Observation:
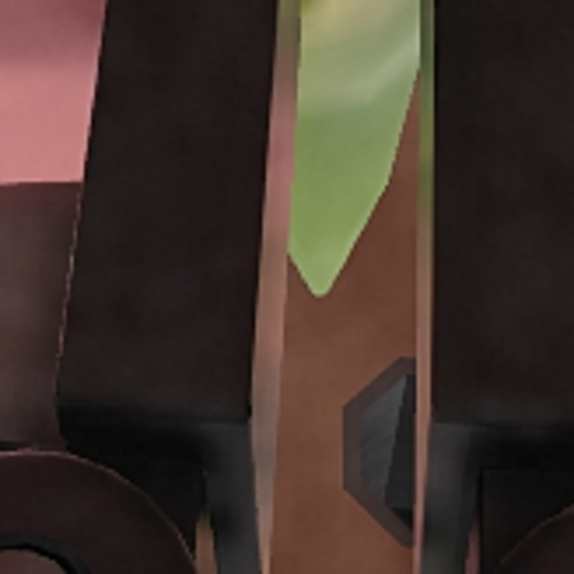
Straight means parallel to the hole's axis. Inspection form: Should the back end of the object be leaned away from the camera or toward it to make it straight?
The back end should be leaned 2° toward the camera.
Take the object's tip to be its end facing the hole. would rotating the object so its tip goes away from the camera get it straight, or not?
yes
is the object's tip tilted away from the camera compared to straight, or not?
no
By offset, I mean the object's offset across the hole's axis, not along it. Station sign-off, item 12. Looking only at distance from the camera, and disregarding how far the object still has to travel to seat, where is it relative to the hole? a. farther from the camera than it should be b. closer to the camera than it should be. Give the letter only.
b
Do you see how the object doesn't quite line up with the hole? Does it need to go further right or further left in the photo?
It needs to go further right.
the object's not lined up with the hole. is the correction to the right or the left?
to the right
